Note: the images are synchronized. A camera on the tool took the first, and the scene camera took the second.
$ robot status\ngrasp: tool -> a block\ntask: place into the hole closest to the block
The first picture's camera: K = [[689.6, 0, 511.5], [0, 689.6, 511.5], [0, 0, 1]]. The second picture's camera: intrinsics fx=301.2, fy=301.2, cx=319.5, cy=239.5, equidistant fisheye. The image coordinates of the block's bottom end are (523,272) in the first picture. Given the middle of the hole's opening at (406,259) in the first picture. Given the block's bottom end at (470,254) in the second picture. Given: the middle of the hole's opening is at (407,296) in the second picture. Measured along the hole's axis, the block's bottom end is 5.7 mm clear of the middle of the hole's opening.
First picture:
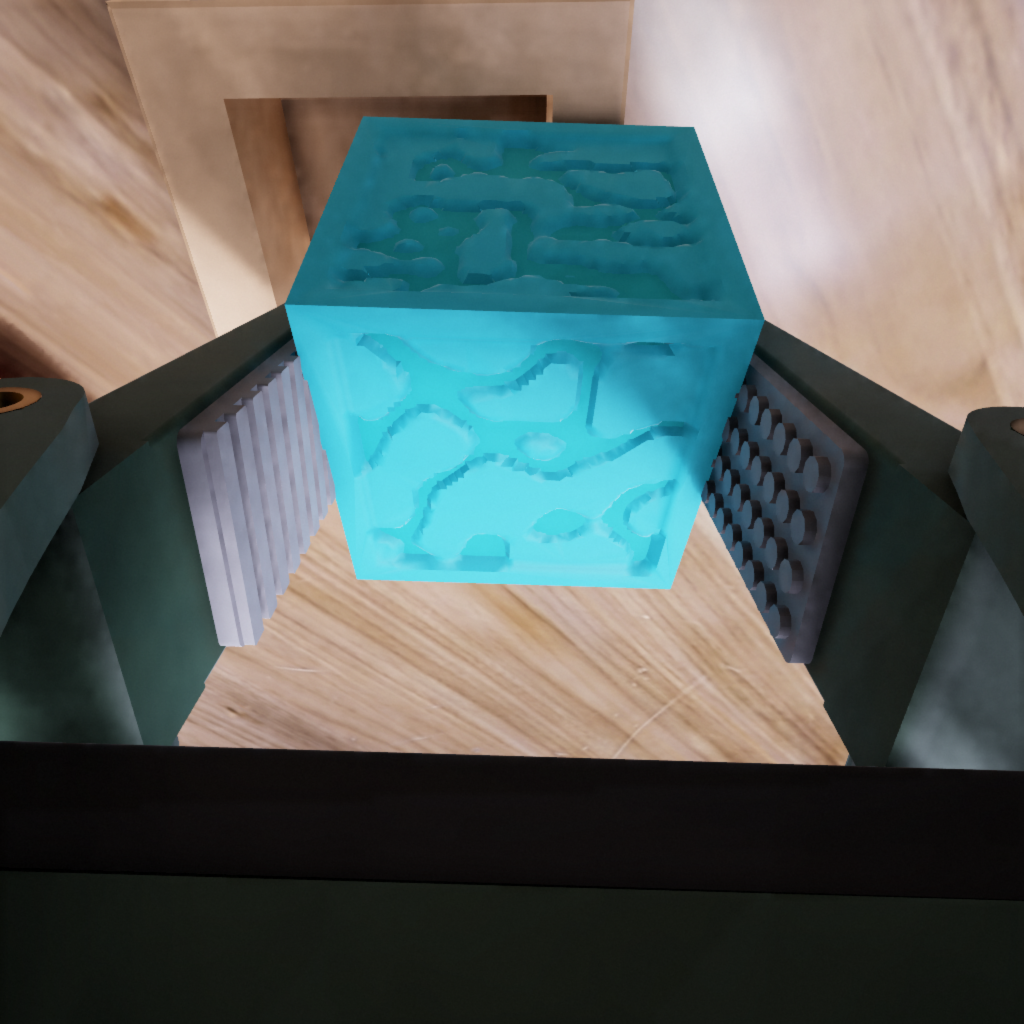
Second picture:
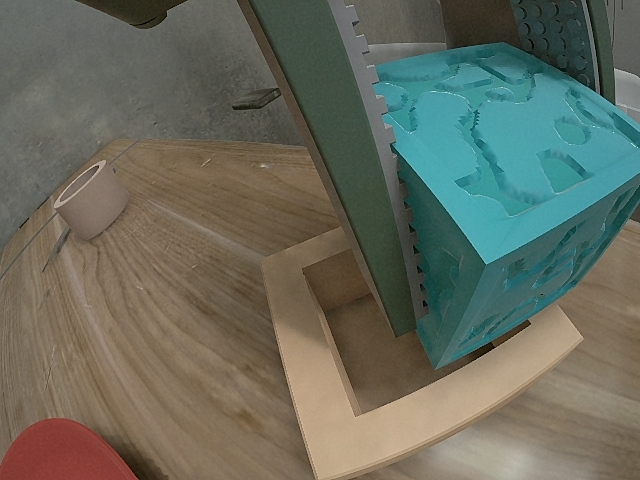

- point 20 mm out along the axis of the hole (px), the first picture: (391,308)
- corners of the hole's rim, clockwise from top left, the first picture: (223,98), (553,94), (546,382), (296,383)
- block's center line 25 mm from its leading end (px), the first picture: (520,359)
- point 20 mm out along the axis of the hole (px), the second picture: (404,251)
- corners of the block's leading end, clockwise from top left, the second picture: (362,225), (486,176), (576,285), (434,370)
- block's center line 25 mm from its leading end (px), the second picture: (487,194)
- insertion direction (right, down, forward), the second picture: [0.26, 0.68, 0.69]
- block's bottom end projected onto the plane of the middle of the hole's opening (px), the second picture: (468,266)
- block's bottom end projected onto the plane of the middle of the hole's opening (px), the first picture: (523,259)
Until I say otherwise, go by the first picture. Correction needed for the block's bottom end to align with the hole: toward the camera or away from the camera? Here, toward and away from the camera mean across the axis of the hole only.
away
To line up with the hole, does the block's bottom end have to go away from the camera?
yes
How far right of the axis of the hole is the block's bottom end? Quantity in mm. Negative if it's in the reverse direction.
21.1
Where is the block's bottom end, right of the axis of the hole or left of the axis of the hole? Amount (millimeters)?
right, 21.1 mm
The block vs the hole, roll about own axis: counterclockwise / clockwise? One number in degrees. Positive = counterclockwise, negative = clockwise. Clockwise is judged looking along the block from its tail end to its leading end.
-2
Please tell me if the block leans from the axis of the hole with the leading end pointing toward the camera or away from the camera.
toward
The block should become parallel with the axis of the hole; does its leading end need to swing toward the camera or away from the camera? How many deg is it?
away, 8°
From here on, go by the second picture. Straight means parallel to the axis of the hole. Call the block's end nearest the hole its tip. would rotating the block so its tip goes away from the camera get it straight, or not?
no
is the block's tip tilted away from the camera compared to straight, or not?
yes
